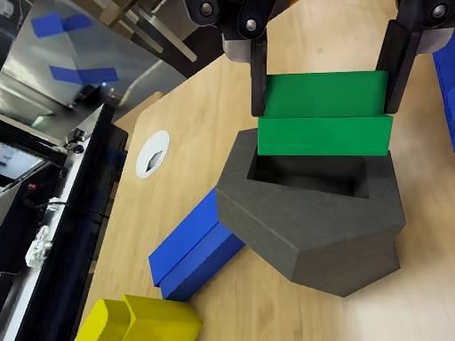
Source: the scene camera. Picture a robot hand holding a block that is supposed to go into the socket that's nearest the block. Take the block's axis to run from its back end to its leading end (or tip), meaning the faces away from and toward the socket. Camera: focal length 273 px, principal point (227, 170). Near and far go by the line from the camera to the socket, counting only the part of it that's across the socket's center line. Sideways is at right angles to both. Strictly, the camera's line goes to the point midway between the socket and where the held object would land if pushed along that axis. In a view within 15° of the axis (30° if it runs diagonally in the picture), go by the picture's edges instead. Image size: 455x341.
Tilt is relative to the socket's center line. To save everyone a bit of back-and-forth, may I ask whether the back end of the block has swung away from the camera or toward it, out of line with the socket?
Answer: Away

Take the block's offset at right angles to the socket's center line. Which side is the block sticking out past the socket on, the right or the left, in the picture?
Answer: right

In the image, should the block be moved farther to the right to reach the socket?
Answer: No

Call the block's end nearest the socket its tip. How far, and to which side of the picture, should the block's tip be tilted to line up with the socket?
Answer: 8° to the left

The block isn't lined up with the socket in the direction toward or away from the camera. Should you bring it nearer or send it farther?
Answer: Nearer
